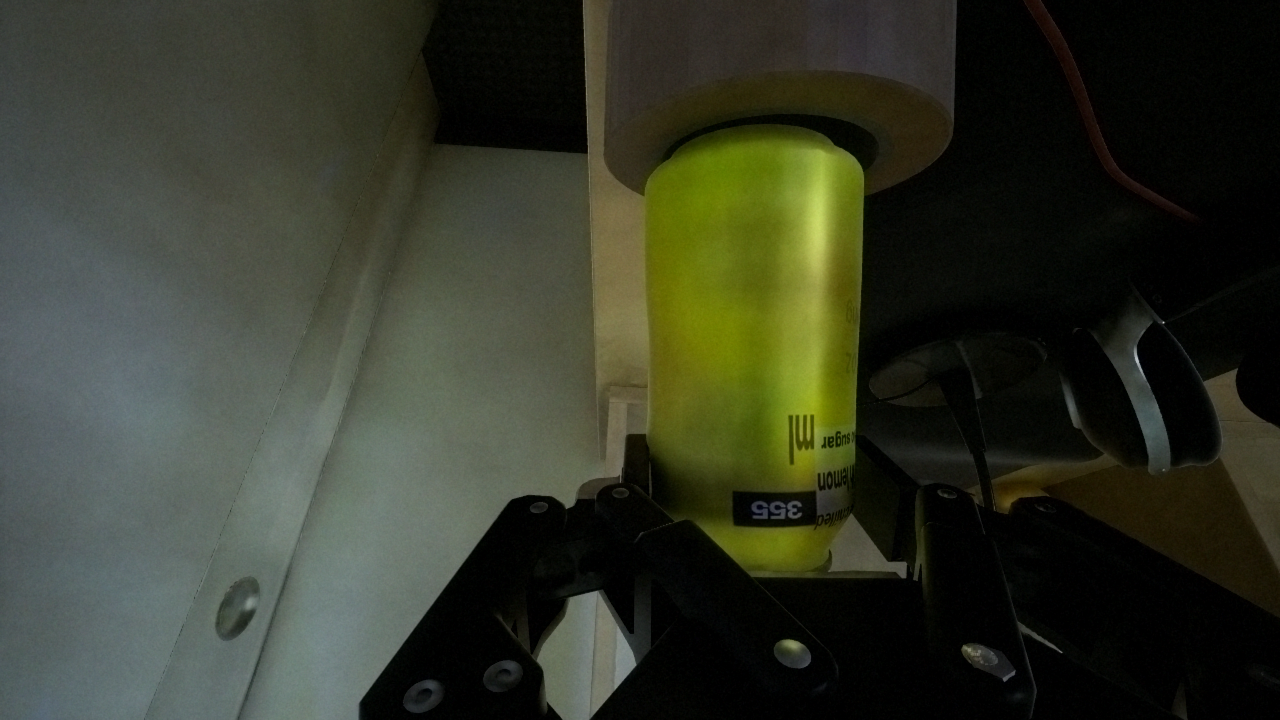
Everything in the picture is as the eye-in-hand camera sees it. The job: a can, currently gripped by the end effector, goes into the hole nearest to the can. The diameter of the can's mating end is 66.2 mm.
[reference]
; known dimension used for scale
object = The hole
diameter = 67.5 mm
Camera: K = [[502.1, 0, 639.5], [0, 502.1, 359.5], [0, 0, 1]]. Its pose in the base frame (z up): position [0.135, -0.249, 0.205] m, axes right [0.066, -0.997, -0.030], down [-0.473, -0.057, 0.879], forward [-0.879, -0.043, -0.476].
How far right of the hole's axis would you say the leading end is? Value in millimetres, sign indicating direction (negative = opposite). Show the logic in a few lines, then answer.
Leading end at x=750, y=159, hole at x=764, y=165
Gap along the axis ≈ 0.1 mm
Pushed straight in, it lands at x=750, y=159
Its miss has a component of 14.0 px left
Scale that way ≈ 3.22 px/mm
Offset = 14.0 / 3.22 = 4.3 mm
=> -4.3
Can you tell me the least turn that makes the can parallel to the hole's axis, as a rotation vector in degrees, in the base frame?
[0, 1, 0]
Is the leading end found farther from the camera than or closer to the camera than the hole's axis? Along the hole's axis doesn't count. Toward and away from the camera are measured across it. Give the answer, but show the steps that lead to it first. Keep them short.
Leading end at x=750, y=159, hole at x=764, y=165
Gap along the axis ≈ 0.1 mm
Pushed straight in, it lands at x=750, y=159
Its miss has a component of 6.9 px closer to the camera
Scale that way ≈ 1.24 px/mm
Offset = 6.9 / 1.24 = 5.6 mm
=> Closer
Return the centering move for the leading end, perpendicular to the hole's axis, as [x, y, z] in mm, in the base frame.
[-3.7, -5.6, -2.1]
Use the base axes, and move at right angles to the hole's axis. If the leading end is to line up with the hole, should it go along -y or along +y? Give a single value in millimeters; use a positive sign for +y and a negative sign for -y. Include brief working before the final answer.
Move right ≈ 4.3 mm, along [0.24, -0.97, 0.10]
Move farther from the camera ≈ 5.6 mm, along [-0.85, -0.26, -0.46]
y: 4.3 × -0.97 + 5.6 × -0.26 = -5.6 mm
=> -5.6
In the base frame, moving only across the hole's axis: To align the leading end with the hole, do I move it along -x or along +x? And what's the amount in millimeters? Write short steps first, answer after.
Move right ≈ 4.3 mm, along [0.24, -0.97, 0.10]
Move farther from the camera ≈ 5.6 mm, along [-0.85, -0.26, -0.46]
x: 4.3 × 0.24 + 5.6 × -0.85 = -3.7 mm
=> -x, 3.7 mm
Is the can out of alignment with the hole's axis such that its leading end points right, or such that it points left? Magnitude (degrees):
0 degrees
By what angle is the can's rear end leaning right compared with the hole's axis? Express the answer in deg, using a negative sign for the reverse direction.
0
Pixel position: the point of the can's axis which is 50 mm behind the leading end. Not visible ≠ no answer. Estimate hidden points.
x=746, y=319
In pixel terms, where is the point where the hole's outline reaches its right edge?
x=876, y=159
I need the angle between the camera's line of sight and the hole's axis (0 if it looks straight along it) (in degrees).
69 degrees
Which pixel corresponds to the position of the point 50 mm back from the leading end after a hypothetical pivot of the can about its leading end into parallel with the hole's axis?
x=746, y=318
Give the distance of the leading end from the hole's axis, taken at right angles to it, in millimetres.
7.1 mm
